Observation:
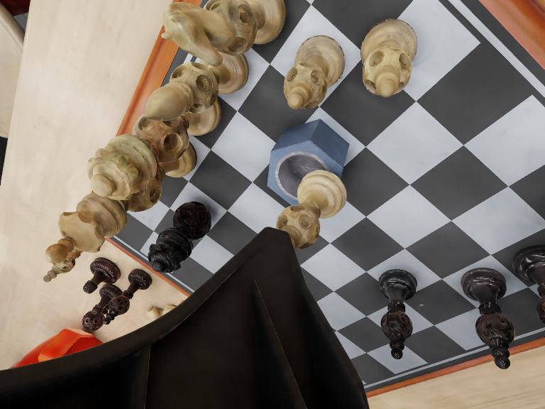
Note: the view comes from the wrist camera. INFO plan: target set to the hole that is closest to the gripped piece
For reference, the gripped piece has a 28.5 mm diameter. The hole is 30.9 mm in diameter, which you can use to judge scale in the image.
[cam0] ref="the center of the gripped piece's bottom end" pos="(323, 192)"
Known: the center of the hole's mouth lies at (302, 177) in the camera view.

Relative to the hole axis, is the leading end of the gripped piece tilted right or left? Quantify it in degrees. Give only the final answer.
Right, 11°

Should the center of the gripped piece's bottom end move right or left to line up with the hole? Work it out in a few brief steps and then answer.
Leading end at (323, 192), hole at (302, 177)
Gap along the axis ≈ 6.7 mm
Pushed straight in, it lands at (325, 186)
Its miss has a component of 23.8 px right
Scale that way ≈ 1.66 px/mm
Offset = 23.8 / 1.66 = 14.3 mm
Answer: Left

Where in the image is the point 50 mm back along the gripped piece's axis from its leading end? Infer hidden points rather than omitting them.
(290, 234)

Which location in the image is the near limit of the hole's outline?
(310, 156)

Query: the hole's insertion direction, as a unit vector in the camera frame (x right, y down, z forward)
[0.28, -0.56, 0.78]

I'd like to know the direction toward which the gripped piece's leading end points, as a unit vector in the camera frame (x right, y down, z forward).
[0.43, -0.42, 0.80]

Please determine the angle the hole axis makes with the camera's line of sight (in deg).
33°

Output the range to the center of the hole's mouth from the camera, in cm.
21.1 cm

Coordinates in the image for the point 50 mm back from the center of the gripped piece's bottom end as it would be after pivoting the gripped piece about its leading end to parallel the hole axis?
(305, 248)
